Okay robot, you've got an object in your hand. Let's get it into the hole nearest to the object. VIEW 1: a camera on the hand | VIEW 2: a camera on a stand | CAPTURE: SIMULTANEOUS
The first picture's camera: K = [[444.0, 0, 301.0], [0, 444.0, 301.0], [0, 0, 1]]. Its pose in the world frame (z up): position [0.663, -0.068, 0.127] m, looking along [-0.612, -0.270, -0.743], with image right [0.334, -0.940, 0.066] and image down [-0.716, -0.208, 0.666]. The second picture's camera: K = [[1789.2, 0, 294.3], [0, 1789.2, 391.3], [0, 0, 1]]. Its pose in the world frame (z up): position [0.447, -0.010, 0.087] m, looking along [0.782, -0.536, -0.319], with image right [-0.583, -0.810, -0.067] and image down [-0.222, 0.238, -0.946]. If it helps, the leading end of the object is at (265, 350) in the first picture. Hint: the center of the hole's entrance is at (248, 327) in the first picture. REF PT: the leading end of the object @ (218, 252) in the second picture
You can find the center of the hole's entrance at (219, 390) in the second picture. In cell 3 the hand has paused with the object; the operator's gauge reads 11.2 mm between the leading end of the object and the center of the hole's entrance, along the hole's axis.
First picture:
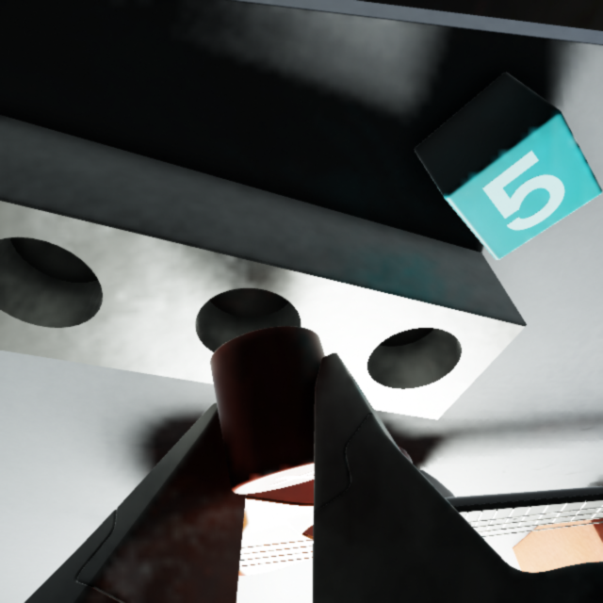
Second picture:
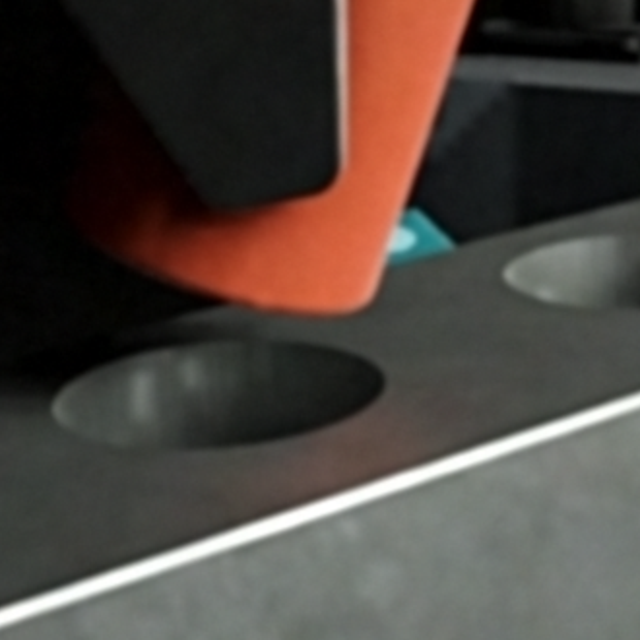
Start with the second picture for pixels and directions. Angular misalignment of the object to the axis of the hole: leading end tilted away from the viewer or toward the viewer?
Away
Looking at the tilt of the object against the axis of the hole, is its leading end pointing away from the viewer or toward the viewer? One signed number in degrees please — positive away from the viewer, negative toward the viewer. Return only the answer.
4
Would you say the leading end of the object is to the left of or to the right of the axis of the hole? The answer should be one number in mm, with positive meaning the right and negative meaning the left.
0.9
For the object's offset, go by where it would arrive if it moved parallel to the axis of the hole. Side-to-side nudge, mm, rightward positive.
-0.9 mm
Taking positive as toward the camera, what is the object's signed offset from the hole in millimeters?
-5.4 mm
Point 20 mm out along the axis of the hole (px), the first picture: (247, 384)
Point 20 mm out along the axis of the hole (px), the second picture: (200, 168)
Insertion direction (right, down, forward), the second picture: [0.07, 0.95, 0.32]
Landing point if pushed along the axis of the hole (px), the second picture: (228, 371)
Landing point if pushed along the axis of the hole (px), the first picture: (265, 320)
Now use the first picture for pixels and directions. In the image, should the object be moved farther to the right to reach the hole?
No
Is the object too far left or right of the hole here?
right
